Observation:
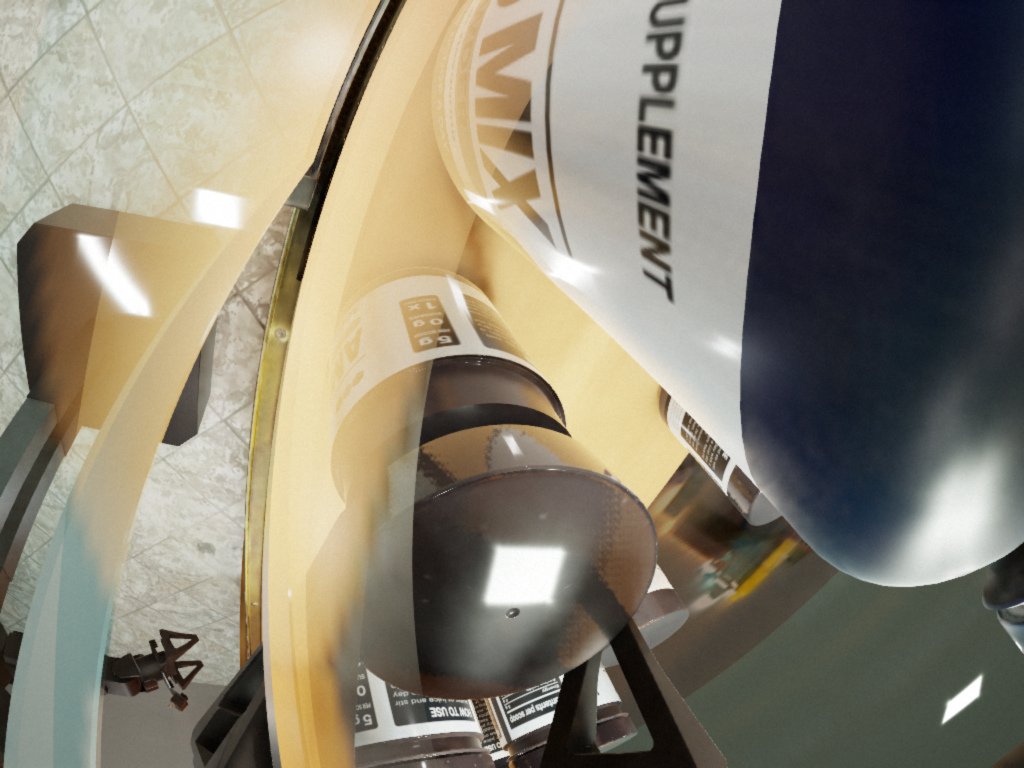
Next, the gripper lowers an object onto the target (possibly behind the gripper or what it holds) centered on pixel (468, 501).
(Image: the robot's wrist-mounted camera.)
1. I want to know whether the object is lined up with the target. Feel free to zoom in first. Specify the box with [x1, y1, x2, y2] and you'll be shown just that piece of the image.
[250, 228, 790, 768]
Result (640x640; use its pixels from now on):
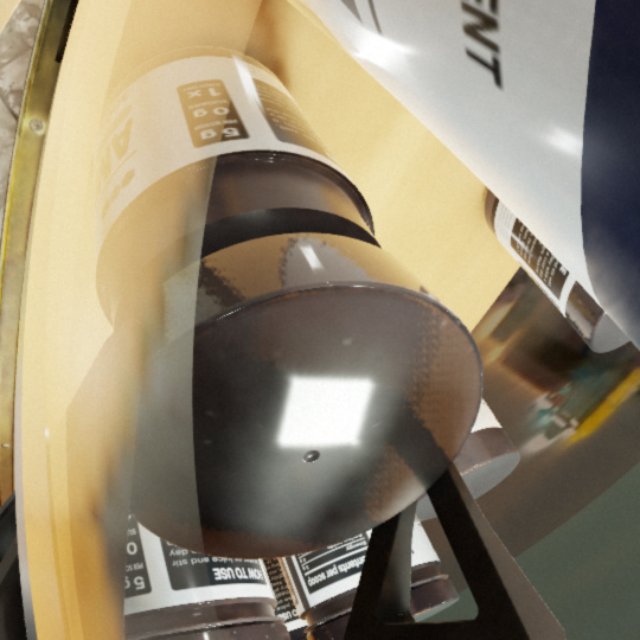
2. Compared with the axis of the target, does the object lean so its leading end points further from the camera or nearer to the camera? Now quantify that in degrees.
14.7° further
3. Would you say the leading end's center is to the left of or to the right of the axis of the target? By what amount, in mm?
0 mm
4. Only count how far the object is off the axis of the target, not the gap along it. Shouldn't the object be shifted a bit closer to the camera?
Yes
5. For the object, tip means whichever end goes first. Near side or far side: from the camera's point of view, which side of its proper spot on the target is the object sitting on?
Far side
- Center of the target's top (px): [258, 324]
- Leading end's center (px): [283, 390]
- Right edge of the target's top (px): [391, 275]
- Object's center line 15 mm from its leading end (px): [299, 428]
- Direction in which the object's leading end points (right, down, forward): [-0.29, -0.33, 0.90]
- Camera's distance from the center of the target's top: 15.7 cm
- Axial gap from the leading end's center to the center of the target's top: 23 mm
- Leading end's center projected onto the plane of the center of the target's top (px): [260, 326]
